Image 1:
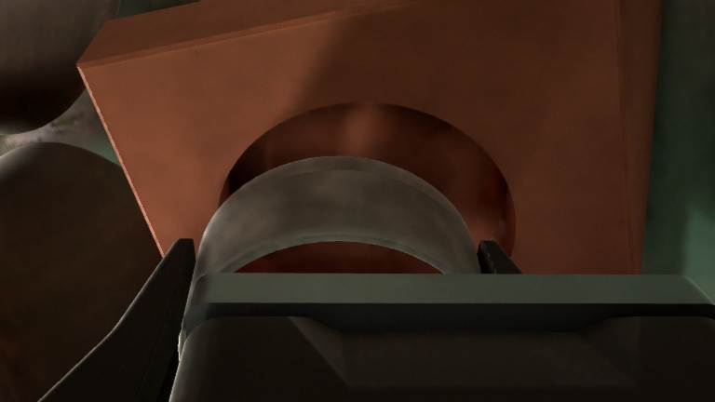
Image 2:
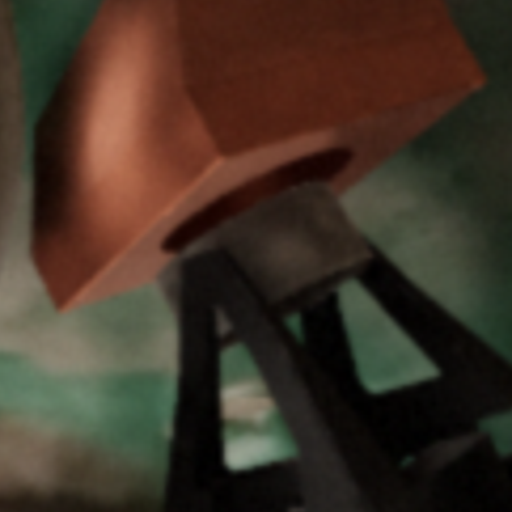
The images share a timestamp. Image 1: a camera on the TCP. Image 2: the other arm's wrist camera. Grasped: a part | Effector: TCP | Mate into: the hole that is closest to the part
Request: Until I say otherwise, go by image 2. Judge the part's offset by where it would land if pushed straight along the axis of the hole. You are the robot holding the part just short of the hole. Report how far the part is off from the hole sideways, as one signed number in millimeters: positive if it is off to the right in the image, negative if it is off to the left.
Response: -8.4 mm
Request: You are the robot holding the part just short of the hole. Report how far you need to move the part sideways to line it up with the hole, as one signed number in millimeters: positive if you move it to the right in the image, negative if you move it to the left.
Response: +8.4 mm
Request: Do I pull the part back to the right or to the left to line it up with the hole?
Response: right
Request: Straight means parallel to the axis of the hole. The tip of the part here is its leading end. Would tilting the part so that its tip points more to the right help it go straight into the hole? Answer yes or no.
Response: yes
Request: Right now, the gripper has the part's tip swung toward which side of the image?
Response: Left
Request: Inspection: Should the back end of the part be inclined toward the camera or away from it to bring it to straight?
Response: The back end should be inclined 2° toward the camera.
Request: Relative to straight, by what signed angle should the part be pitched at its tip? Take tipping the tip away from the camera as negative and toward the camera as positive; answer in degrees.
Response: -2°
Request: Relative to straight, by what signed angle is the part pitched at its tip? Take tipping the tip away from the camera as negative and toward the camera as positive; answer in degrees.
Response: +2°
